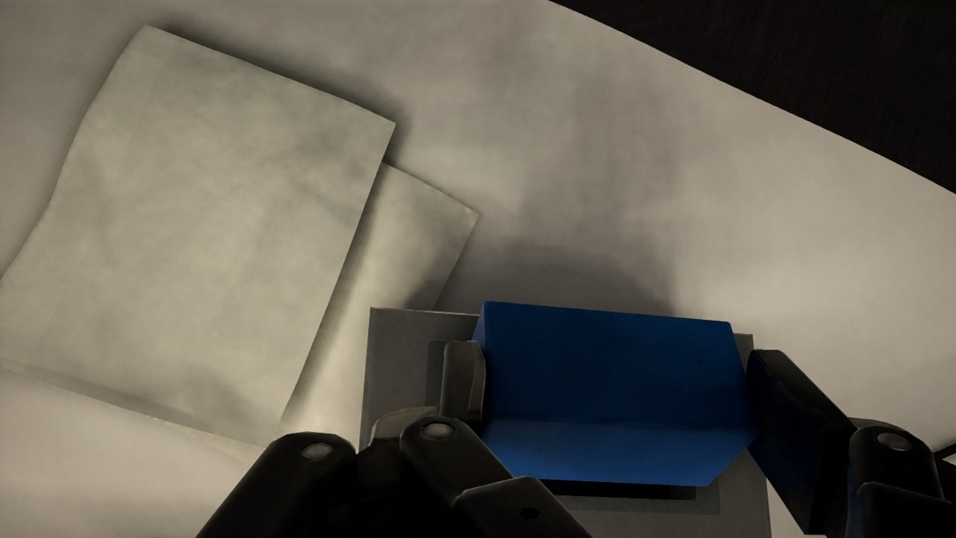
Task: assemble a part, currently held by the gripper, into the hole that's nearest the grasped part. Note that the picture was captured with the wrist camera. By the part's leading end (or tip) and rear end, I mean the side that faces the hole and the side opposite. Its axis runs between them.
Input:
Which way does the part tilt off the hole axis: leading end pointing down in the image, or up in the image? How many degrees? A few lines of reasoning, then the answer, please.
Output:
Leading end at (581, 426)
20 mm back along its center line: (608, 384)
If it were straight, that would be at (608, 415)
The difference has a component of 28.2 px up in the image
At about 4.64 px/mm, that's 28.2 / 4.64 = 6.1 mm
Its rear end leans asin(6.1 / 20) = 18° that way, so its leading end points down in the image
Answer: 18° down
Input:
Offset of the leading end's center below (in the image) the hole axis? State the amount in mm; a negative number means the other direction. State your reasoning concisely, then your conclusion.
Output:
Leading end at (581, 426), hole at (573, 427)
Gap along the axis ≈ 6.6 mm
Pushed straight in, it lands at (574, 429)
Its miss has a component of 2.1 px down in the image
Scale that way ≈ 4.08 px/mm
Offset = 2.1 / 4.08 = 0.5 mm
Answer: 0.5
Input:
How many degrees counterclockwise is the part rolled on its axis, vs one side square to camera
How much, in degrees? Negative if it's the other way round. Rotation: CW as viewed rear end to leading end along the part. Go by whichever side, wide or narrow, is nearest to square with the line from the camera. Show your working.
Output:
Across its leading end, its midline runs from (462, 418) to (694, 432)
Square to the camera, that would run from (482, 359) to (688, 498)
So it's rolled about 35° counterclockwise
Answer: 35
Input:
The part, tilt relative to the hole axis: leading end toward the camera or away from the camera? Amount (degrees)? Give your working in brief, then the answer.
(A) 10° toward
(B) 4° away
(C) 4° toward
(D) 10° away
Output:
Leading end at (581, 426)
20 mm back along its center line: (608, 384)
If it were straight, that would be at (608, 415)
The difference has a component of 14.4 px away from the camera
At about 4.24 px/mm, that's 14.4 / 4.24 = 3.4 mm
Its rear end leans asin(3.4 / 20) = 10° that way, so its leading end points toward the camera
Answer: A
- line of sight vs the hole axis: 18°
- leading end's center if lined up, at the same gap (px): (581, 424)
